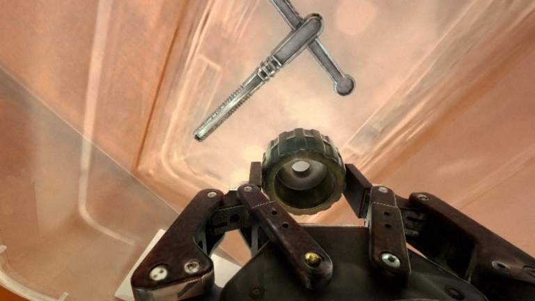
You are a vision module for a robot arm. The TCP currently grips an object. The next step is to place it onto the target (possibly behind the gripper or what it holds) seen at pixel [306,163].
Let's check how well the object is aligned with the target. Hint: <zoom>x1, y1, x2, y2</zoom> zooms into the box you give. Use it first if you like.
<zoom>250, 90, 380, 220</zoom>
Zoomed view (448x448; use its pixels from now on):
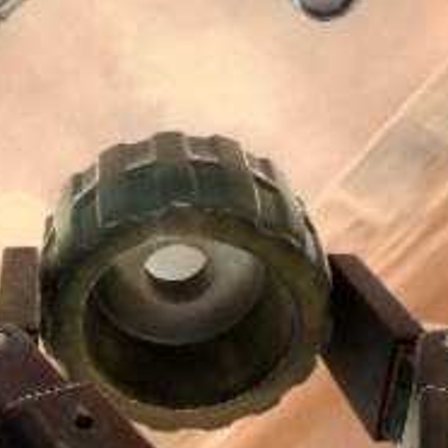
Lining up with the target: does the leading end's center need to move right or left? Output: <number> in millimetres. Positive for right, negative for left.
+4.7
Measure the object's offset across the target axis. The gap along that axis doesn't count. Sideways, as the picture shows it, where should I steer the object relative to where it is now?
Further right
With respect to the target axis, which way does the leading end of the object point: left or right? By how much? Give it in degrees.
left, 1 degree
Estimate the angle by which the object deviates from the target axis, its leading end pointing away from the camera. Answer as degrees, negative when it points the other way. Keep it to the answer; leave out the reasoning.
+1
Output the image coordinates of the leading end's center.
(173, 250)
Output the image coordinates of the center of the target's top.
(194, 251)
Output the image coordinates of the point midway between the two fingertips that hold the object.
(169, 284)
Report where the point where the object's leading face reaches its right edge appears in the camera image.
(309, 233)
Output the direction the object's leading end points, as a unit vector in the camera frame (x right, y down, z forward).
[0.05, -0.48, 0.88]
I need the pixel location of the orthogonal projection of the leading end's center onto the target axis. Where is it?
(195, 254)
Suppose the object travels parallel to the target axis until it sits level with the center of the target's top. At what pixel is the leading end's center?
(173, 248)
